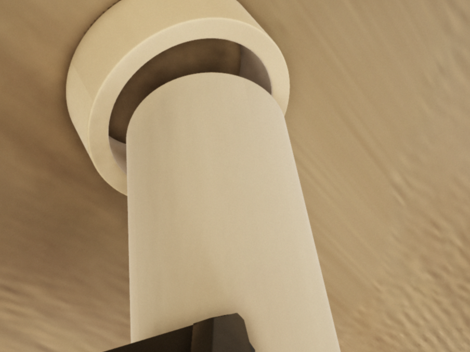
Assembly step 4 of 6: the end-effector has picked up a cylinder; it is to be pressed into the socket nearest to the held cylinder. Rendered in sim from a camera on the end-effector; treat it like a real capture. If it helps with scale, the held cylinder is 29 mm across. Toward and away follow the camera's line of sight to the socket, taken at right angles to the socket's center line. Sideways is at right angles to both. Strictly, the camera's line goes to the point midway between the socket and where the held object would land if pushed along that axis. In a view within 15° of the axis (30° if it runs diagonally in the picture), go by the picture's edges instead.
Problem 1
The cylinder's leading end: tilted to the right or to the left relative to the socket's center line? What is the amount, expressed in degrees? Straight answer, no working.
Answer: 16.8 deg right
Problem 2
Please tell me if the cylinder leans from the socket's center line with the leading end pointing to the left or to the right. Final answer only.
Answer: right
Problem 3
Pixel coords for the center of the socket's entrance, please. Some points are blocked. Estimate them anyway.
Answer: (192, 118)
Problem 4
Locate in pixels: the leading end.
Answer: (206, 138)
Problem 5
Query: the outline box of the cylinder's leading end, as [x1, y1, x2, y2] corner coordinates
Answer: [126, 71, 285, 196]
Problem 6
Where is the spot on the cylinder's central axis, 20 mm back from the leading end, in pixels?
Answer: (216, 215)
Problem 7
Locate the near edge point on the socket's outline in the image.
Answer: (152, 59)
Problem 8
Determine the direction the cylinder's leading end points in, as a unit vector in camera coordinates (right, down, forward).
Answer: [-0.07, -0.72, 0.69]
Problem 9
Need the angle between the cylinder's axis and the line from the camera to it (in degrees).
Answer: 39.5
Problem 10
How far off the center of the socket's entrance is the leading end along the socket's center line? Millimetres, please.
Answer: 6.5 mm
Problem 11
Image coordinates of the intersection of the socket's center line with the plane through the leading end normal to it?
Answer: (206, 138)
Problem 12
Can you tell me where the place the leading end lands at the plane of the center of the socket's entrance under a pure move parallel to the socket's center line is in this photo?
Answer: (192, 118)
